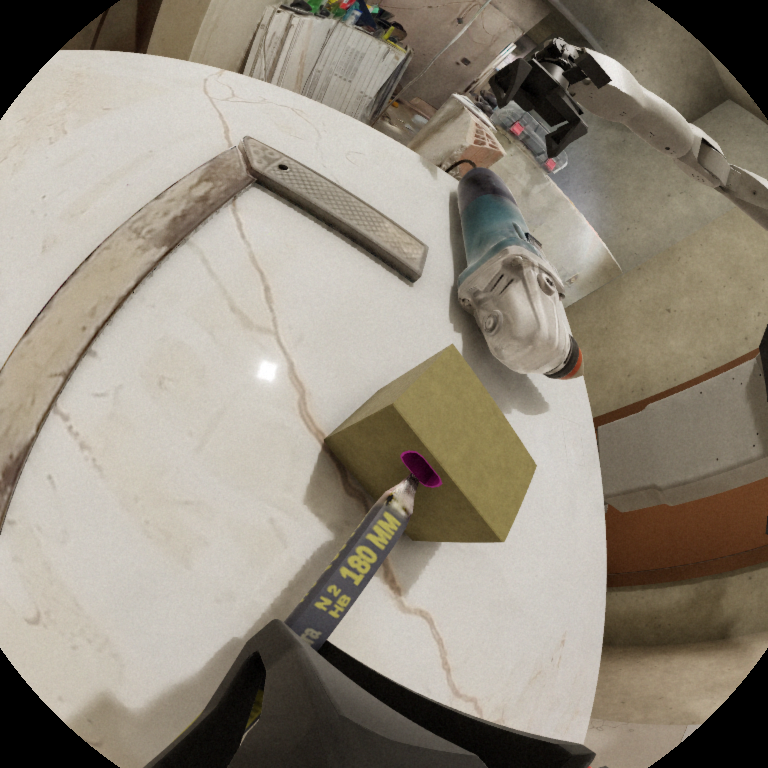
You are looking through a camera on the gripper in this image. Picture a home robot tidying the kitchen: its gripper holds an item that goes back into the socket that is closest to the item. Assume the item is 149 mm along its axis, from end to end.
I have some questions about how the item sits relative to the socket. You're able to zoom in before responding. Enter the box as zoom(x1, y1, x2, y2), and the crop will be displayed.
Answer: zoom(280, 380, 470, 570)
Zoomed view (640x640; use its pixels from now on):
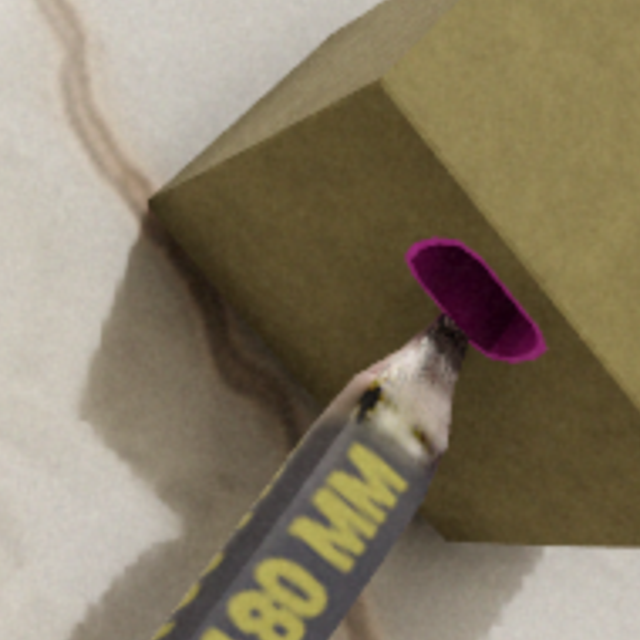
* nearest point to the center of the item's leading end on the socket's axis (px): [467, 312]
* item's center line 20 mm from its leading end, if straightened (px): [348, 462]
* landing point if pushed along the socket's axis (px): [462, 317]
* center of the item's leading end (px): [455, 326]

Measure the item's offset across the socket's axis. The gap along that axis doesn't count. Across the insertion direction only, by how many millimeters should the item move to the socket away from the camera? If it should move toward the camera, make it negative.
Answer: -4.0 mm

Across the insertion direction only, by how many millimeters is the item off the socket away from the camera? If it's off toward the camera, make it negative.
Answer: +4.0 mm
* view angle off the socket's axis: 58 degrees
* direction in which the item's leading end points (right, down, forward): [0.53, -0.57, 0.63]
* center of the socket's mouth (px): [475, 302]

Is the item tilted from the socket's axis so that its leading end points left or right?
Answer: left

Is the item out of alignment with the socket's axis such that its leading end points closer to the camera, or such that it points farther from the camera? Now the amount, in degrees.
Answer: 2 degrees closer

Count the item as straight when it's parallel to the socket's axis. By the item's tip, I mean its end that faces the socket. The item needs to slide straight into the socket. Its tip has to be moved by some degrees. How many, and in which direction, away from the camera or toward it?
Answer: 2 degrees, away from the camera.
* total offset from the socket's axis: 4.0 mm
